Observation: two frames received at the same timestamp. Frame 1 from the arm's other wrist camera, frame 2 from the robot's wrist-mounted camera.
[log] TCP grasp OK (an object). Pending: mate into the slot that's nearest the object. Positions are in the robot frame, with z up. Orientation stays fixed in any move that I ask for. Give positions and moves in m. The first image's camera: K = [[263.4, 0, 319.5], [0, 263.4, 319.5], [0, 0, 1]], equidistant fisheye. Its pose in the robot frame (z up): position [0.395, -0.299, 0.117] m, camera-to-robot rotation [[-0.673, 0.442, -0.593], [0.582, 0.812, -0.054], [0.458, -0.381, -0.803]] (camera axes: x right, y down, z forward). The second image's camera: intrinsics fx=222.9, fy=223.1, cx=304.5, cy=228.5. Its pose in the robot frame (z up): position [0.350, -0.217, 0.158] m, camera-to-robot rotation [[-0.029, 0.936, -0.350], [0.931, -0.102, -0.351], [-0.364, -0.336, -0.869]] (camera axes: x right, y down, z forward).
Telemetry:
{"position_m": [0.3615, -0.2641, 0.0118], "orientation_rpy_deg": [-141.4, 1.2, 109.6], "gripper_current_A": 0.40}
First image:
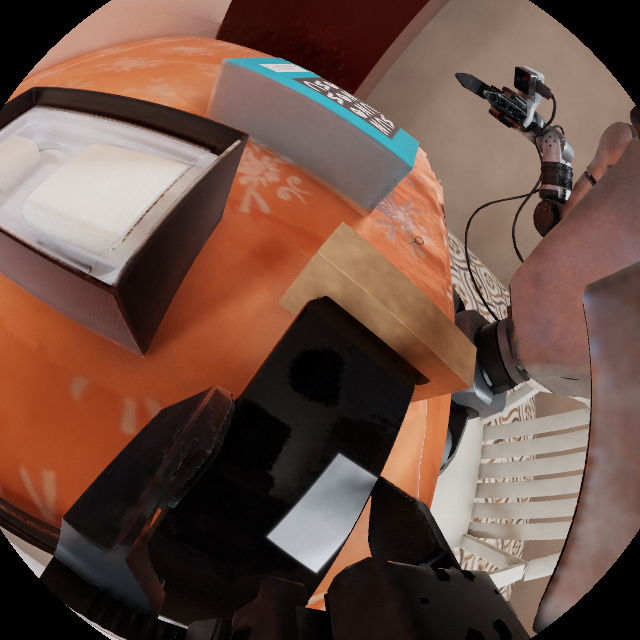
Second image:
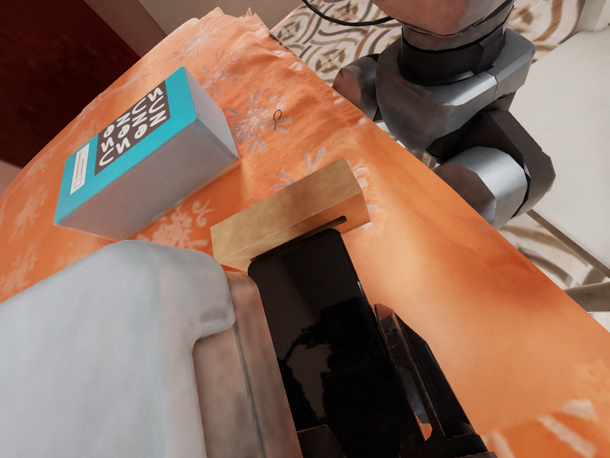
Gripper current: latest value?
0.40 A
